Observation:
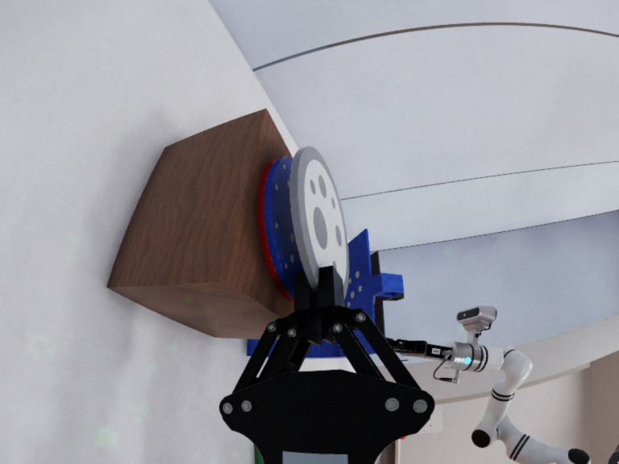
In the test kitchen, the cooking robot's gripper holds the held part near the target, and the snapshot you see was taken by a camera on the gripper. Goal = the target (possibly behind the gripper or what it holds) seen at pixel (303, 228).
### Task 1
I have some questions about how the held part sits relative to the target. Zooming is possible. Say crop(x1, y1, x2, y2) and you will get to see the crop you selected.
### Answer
crop(170, 100, 500, 430)
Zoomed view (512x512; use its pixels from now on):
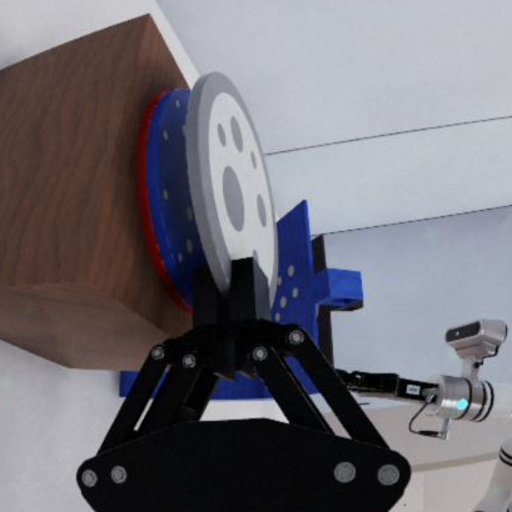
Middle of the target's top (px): (207, 199)
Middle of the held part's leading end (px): (237, 195)
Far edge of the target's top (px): (235, 195)
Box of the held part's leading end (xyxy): [185, 74, 269, 320]
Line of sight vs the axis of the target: 72°
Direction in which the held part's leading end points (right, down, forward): [-0.93, 0.17, 0.32]
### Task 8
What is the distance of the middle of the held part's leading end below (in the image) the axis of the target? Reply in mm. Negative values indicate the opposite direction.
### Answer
0
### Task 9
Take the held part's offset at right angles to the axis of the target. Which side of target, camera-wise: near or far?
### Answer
Near.
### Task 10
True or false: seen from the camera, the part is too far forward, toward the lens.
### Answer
True
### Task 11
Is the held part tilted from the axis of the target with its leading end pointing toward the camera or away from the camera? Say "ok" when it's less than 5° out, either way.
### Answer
ok
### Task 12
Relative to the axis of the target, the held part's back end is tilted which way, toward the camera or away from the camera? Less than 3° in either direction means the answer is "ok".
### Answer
ok
